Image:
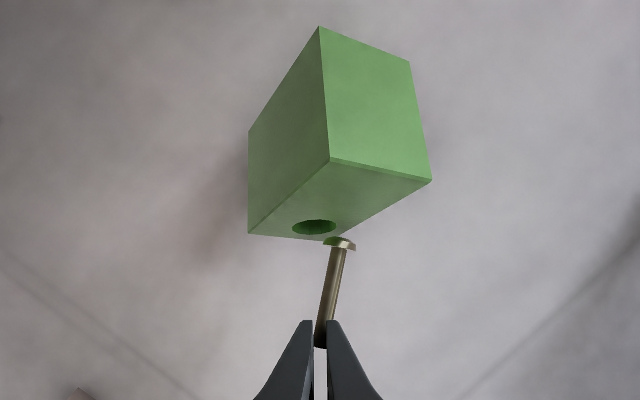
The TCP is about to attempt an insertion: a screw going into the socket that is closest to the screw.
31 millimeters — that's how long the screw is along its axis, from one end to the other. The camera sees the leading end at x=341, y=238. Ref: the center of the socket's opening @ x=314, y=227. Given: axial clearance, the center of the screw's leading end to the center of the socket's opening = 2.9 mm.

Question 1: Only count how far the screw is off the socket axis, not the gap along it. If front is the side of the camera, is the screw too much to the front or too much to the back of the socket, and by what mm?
Too much to the back, 3.1 mm.

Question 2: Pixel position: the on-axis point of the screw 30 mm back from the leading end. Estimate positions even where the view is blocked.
x=320, y=343

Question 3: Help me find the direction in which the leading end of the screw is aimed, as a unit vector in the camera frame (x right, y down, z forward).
[0.21, -0.96, 0.17]

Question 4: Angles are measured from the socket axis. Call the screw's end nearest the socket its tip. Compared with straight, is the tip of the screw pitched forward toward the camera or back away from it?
The tip is pitched forward toward the camera.

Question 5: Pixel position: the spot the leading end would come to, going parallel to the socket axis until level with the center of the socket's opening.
x=340, y=228

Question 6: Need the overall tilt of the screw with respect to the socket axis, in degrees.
20°
